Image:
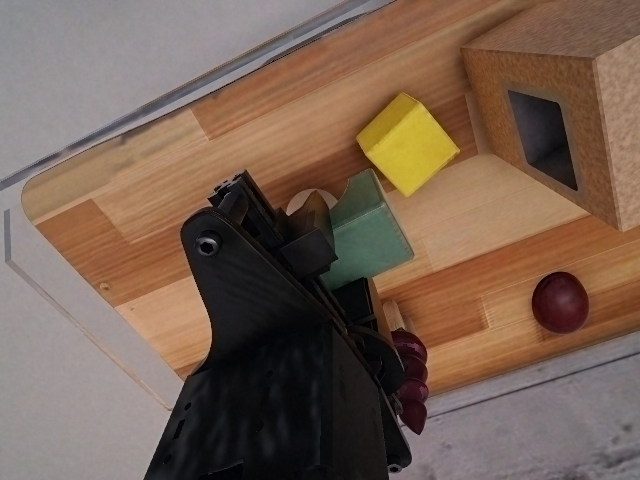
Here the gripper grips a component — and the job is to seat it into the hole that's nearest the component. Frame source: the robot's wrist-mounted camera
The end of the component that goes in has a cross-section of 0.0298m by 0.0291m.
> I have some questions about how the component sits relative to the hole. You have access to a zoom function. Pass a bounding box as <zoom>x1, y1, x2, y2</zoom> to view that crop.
<zoom>260, 20, 590, 350</zoom>
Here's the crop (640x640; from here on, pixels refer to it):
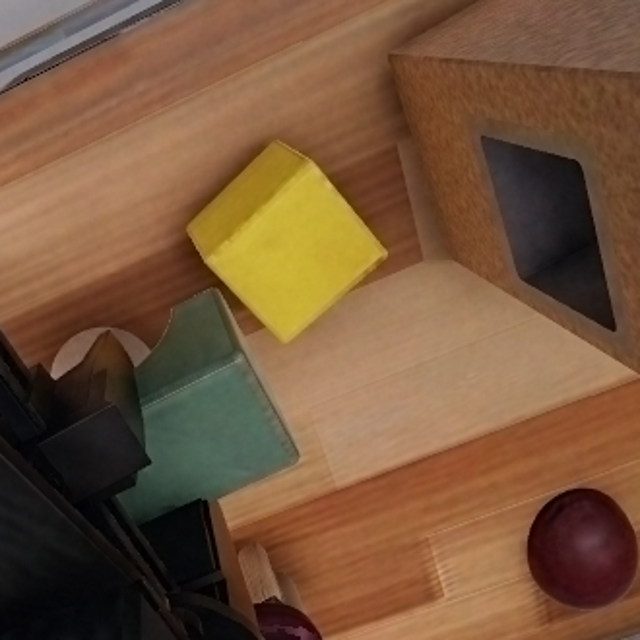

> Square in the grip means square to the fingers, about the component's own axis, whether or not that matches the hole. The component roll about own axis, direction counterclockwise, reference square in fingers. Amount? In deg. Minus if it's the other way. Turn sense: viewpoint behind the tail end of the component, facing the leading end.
-8.3

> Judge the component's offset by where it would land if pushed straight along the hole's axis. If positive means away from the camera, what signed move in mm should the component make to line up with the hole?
-4 mm

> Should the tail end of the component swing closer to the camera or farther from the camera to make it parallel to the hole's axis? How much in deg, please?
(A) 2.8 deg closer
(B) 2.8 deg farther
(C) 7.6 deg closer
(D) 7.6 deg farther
A

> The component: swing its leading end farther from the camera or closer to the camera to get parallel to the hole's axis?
Farther

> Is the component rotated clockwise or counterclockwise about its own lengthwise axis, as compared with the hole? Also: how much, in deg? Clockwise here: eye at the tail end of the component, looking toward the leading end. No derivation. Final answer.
6.2 deg clockwise

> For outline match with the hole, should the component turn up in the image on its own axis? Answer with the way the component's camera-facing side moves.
Yes

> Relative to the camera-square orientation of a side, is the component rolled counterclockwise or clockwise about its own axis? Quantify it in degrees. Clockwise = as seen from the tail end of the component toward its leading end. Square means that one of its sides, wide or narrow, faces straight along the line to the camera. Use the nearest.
34.3 deg clockwise
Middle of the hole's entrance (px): (544,229)
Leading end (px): (259,370)
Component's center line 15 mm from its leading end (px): (192,403)
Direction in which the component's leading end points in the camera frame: [0.87, -0.43, -0.25]
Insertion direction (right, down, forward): [0.87, -0.44, -0.20]
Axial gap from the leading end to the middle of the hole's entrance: 56 mm
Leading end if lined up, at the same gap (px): (260,372)
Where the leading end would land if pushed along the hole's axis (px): (535,232)
